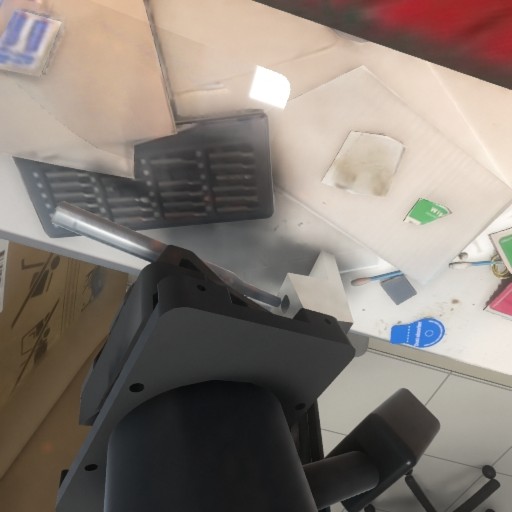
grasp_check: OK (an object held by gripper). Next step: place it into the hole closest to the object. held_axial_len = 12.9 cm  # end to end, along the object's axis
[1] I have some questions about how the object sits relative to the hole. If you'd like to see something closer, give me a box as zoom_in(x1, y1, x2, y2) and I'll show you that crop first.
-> zoom_in(210, 260, 310, 360)
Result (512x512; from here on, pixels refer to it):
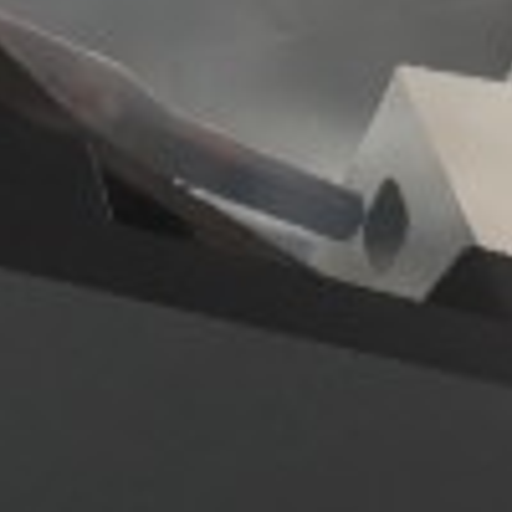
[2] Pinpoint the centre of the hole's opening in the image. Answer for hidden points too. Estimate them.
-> (385, 226)
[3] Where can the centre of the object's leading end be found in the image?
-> (356, 221)
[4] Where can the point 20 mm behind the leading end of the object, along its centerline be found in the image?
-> (205, 158)
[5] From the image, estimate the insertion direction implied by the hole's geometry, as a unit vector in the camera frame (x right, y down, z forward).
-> [0.92, 0.17, 0.35]
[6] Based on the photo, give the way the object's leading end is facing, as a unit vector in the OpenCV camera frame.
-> [0.87, 0.39, 0.31]
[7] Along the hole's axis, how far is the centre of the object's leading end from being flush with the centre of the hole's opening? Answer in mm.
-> 2.9 mm
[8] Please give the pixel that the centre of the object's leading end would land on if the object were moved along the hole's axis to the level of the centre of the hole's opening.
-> (379, 224)
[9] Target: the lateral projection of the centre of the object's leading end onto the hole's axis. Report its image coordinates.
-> (362, 223)
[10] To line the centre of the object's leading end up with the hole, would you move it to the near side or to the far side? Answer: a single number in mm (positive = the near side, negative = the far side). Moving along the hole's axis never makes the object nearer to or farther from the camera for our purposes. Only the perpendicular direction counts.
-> 1.6
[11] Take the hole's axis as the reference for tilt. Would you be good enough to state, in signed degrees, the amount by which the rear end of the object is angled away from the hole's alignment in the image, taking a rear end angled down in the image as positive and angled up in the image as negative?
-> -13°
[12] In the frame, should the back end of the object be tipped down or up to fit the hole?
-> down
